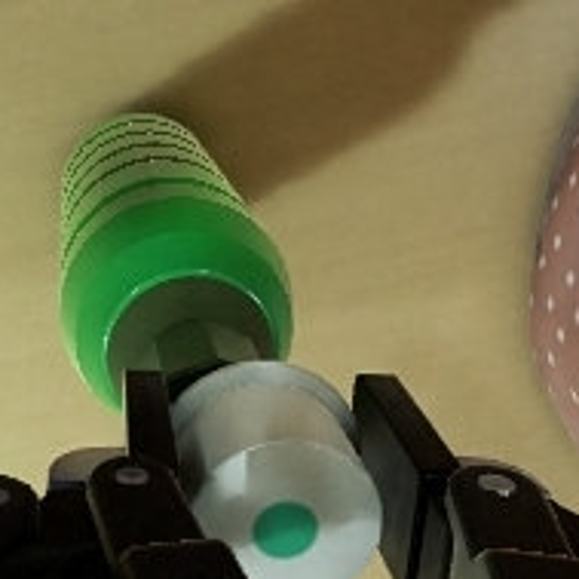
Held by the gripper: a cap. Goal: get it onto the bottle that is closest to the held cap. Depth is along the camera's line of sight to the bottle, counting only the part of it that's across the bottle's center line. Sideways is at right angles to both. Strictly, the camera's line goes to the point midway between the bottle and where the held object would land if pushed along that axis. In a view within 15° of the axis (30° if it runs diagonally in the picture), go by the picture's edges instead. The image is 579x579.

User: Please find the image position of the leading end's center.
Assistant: (255, 453)
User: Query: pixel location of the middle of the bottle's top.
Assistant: (211, 425)
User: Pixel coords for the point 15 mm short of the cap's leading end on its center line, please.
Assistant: (274, 500)
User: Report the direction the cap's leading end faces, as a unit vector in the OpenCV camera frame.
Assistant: [-0.01, -0.33, 0.94]
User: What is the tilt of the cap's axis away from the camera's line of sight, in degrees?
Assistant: 31
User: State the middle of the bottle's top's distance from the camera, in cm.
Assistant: 18.7 cm
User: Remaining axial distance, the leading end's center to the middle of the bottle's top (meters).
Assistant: 0.022 m
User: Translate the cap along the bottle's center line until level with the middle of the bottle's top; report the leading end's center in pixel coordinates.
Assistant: (232, 397)
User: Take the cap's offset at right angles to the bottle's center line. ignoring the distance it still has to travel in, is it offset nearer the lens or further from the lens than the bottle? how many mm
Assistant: nearer the lens, 4 mm
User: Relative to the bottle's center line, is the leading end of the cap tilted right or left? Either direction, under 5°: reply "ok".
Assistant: ok
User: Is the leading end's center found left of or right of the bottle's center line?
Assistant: Right
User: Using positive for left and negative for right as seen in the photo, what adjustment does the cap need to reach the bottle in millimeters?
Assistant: +6 mm
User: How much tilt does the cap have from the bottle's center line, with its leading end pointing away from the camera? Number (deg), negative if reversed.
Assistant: 1
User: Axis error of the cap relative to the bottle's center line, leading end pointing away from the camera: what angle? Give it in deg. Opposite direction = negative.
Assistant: 1
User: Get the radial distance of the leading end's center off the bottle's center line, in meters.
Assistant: 0.007
